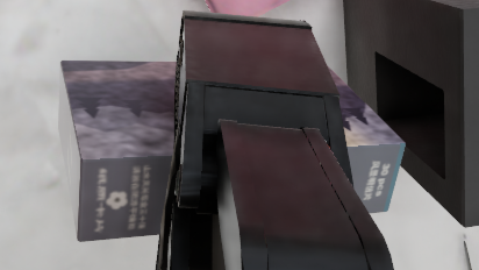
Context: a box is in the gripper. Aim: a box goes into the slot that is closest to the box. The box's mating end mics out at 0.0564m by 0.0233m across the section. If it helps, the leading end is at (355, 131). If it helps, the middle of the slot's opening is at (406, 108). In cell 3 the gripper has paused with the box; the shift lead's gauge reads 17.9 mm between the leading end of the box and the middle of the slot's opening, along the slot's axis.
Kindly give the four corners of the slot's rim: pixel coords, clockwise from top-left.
(374, 50), (444, 90), (445, 180), (377, 121)
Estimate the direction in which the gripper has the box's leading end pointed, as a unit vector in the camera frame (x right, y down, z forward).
[0.90, 0.00, 0.43]
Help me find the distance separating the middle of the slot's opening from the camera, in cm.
22.1 cm
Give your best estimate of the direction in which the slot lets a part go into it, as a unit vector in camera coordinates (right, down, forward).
[0.97, -0.12, 0.22]
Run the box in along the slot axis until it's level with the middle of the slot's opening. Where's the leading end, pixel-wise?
(408, 123)
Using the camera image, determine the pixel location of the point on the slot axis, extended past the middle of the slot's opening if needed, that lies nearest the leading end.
(353, 115)
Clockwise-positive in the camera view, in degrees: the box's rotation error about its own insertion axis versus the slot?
13°
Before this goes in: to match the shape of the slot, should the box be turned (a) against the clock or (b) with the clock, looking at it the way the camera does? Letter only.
a
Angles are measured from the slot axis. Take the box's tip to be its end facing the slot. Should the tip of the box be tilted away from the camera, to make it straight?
No
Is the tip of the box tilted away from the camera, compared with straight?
Yes
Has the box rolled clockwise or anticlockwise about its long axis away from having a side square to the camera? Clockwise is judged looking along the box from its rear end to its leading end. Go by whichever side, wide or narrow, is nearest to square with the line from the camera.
Clockwise
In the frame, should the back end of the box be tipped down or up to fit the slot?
down
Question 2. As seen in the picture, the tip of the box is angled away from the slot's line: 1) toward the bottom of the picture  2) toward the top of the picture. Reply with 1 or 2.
1
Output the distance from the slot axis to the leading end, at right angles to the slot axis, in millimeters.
5 mm
